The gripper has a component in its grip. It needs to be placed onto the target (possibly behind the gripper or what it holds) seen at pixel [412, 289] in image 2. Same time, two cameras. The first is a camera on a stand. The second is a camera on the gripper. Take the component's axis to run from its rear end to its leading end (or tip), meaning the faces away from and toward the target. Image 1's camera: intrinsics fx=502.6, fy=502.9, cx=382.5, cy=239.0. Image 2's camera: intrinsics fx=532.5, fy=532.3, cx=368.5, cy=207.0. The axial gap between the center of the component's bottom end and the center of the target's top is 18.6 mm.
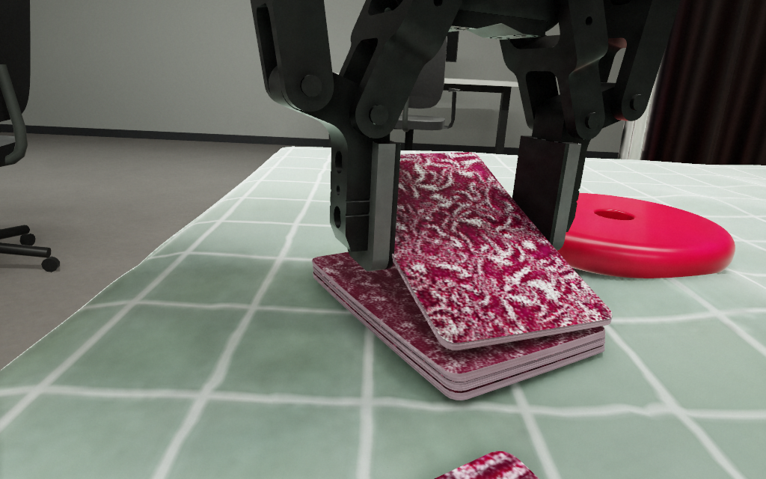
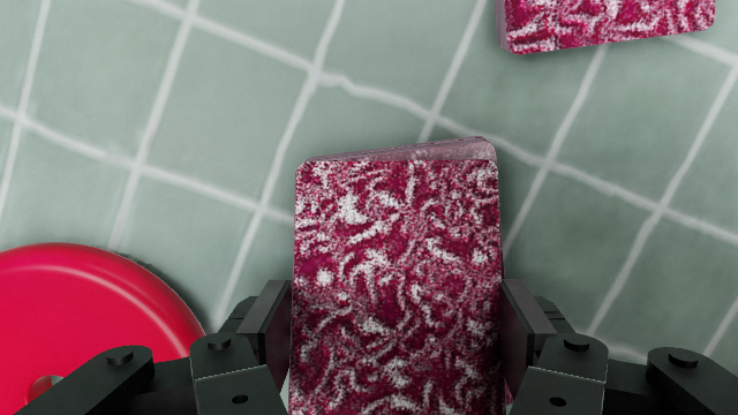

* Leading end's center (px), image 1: [461, 234]
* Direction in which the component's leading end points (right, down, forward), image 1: [-0.22, 0.76, 0.61]
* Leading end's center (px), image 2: [394, 314]

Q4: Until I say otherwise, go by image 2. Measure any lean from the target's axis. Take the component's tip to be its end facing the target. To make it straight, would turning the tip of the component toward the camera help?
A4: Yes
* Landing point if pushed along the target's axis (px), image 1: [456, 287]
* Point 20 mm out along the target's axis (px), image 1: [445, 232]

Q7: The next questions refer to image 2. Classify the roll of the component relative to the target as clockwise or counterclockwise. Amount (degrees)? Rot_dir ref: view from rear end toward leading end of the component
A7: Clockwise, 7°
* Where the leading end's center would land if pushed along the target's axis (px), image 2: [393, 290]
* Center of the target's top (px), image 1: [440, 289]
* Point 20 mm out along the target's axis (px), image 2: [416, 315]
